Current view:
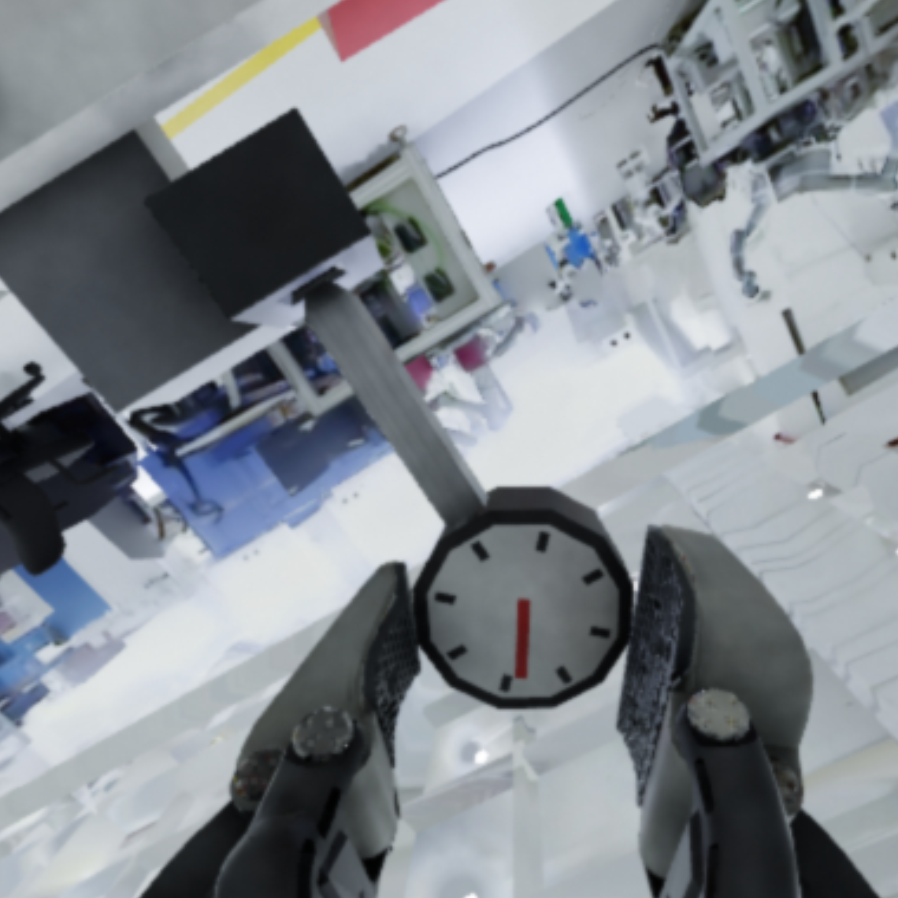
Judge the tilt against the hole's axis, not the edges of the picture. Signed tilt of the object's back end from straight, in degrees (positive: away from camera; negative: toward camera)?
-6°
